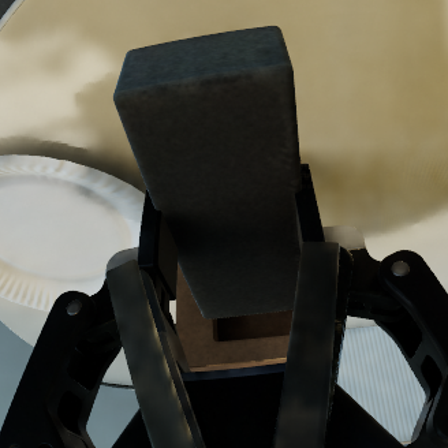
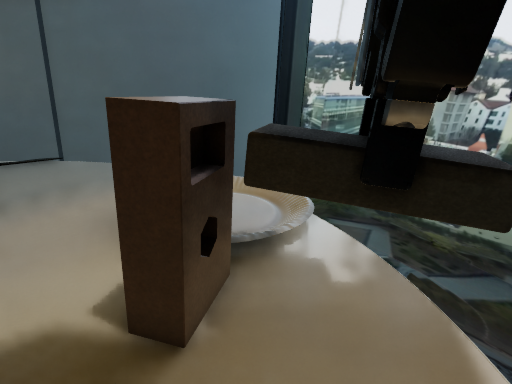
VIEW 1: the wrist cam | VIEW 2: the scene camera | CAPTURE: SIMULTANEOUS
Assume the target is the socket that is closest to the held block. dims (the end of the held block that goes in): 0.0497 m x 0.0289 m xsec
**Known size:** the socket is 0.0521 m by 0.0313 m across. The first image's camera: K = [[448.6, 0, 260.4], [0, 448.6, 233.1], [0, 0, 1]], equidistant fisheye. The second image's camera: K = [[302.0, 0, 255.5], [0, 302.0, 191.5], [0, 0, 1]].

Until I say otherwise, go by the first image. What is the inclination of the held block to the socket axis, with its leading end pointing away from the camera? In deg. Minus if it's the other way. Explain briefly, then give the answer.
If it were straight, the held block would be seen about 29° from end-on
It's seen about 32° from end-on
Its back end leans 32 - 29 = 3° away from the camera, so its leading end points toward the camera
Final answer: -3
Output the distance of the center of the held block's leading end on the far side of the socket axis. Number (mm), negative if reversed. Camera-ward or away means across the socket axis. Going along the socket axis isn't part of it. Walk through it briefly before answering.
The first image: leading end at (253, 290), socket at (259, 311)
The second image: leading end at (256, 150), socket at (210, 149)
Let g be the gap along the axis, d the offset away from the first image's camera, and s the offset to the right in the first image
s ≈ -0.9 mm
In the first image it looks 10.6 mm out along the axis: 0.44 g + 0.9 d = 10.6
In the second image it looks 26.5 mm out along the axis: 0.92 g + 0.12 d - 0.36 s = 26.5
Solving: g = 28.7 mm, d = -2.3 mm
Final answer: -2.3
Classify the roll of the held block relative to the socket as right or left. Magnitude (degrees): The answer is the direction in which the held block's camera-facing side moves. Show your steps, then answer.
Across its leading end, its midline runs from (203, 297) to (303, 283)
Matched to the socket, that would run from (203, 296) to (303, 284)
So it's rolled about 1° right
Final answer: right, 1°
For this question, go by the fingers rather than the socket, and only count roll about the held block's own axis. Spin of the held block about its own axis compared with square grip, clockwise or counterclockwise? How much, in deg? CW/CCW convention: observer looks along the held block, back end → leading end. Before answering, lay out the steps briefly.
Across its leading end, its midline runs from (203, 297) to (303, 283)
Square in the fingers, that would run from (203, 296) to (303, 284)
So it's rolled about 1° counterclockwise
Final answer: counterclockwise, 1°
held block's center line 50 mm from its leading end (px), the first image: (238, 224)
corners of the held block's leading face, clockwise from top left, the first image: (203, 273), (299, 260), (307, 309), (204, 322)
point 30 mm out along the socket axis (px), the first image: (253, 284)
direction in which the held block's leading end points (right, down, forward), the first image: [0.10, 0.62, 0.78]
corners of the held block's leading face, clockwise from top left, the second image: (247, 131), (268, 121), (263, 164), (242, 185)
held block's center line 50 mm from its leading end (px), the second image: (344, 164)
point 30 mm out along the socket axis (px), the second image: (258, 155)
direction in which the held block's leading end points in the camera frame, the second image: [-0.96, -0.18, 0.20]
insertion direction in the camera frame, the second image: [-0.96, -0.13, 0.23]
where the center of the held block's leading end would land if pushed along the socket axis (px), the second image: (210, 145)
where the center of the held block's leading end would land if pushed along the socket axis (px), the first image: (258, 316)
